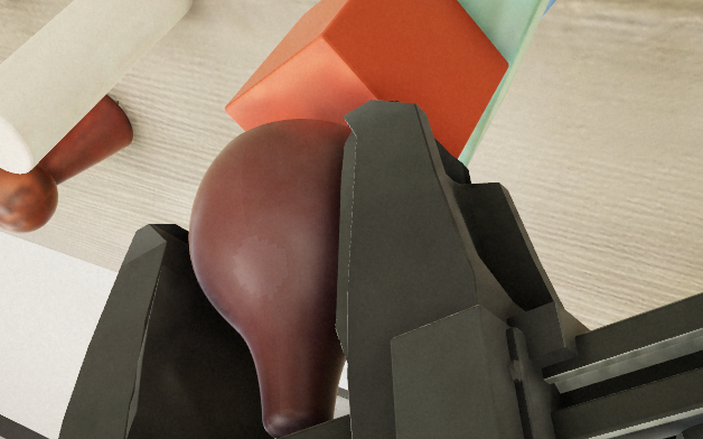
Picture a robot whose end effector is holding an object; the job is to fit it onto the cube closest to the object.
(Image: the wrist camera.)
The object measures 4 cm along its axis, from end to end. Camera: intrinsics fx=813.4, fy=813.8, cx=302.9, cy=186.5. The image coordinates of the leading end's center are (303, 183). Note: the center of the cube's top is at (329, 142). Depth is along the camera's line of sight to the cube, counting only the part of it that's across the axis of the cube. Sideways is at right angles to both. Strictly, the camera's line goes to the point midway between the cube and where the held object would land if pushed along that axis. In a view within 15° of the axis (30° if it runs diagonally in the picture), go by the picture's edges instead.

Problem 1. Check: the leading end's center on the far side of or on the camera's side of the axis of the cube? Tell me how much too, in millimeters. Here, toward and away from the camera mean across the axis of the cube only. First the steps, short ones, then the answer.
Leading end at (303, 183), cube at (329, 142)
Gap along the axis ≈ 9.4 mm
Pushed straight on, it lands at (331, 143)
Its miss has a component of 0.1 px away from the camera
Scale that way ≈ 3.94 px/mm
Offset = 0.1 / 3.94 = 0.0 mm
Answer: 0.0 mm
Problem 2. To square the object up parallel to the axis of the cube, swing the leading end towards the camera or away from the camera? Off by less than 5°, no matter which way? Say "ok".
towards
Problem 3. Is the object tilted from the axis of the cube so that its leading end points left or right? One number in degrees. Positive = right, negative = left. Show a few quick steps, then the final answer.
Leading end at (303, 183)
30 mm back along its center line: (299, 364)
If it were straight, that would be at (195, 340)
The difference has a component of 97.9 px right
At about 7.79 px/mm, that's 97.9 / 7.79 = 12.6 mm
Its tail end leans asin(12.6 / 30) = 25° that way, so its leading end points left
Answer: -25
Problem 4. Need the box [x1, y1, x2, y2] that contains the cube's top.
[220, 36, 453, 225]
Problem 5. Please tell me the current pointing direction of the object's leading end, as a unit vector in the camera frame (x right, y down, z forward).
[0.02, -0.77, 0.64]
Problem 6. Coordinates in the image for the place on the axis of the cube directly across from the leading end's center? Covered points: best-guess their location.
(301, 182)
